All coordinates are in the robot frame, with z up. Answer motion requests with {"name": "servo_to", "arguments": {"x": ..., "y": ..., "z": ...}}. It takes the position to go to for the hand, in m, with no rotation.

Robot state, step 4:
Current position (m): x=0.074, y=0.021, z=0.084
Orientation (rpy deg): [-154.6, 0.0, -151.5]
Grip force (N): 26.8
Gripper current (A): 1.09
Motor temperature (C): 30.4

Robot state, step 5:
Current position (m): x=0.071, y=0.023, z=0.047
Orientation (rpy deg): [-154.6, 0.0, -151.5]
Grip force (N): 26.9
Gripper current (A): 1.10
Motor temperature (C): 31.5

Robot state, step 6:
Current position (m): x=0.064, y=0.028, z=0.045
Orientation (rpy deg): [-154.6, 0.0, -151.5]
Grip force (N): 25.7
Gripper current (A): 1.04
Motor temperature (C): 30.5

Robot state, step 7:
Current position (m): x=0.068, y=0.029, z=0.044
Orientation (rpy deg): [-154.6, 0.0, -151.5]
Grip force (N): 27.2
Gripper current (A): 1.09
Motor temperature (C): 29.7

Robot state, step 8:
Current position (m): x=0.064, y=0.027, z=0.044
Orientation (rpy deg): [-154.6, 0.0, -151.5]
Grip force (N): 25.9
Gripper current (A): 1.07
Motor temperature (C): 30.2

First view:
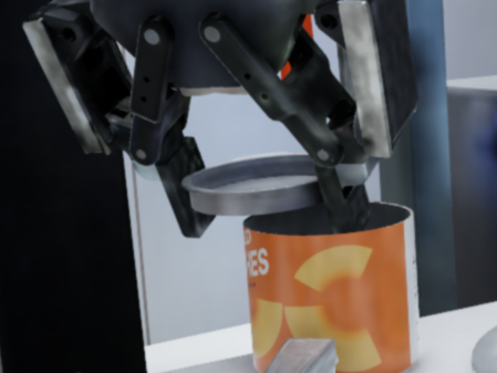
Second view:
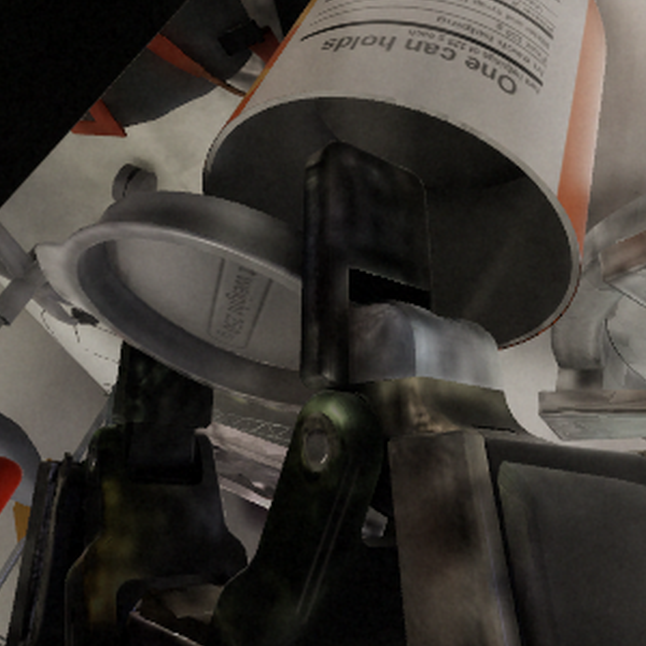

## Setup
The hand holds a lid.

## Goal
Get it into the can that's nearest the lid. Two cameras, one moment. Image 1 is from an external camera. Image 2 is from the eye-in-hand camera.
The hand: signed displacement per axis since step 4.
x=-0.010, y=0.006, z=-0.040

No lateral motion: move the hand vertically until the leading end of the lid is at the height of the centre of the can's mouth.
{"name": "servo_to", "arguments": {"x": 0.064, "y": 0.027, "z": 0.037}}

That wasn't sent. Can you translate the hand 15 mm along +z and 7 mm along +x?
{"name": "servo_to", "arguments": {"x": 0.071, "y": 0.027, "z": 0.059}}
